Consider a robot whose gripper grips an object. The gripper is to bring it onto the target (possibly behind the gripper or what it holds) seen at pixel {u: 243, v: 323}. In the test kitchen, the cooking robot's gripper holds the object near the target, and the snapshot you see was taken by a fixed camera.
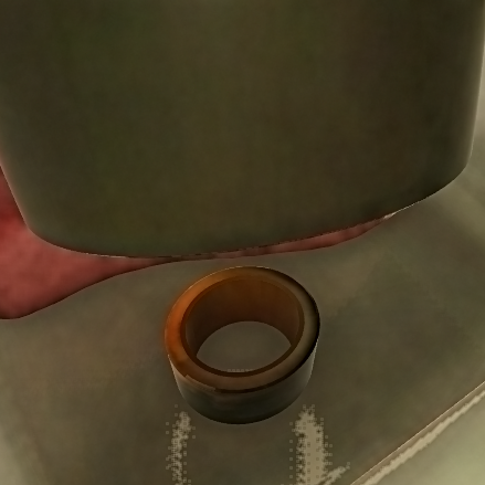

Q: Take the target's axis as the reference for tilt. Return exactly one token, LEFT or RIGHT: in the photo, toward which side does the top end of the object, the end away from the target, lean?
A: LEFT
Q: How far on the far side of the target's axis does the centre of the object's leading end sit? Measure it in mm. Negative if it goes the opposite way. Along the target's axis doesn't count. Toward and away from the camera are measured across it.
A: 0
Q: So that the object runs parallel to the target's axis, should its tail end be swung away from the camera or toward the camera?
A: Toward
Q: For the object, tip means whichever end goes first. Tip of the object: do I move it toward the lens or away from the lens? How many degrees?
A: Away from the lens, 13°
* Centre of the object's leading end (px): (237, 131)
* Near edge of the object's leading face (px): (229, 257)
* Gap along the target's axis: 67 mm
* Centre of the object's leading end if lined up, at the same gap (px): (238, 130)
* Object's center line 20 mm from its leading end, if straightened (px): (238, 38)
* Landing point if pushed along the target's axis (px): (242, 324)
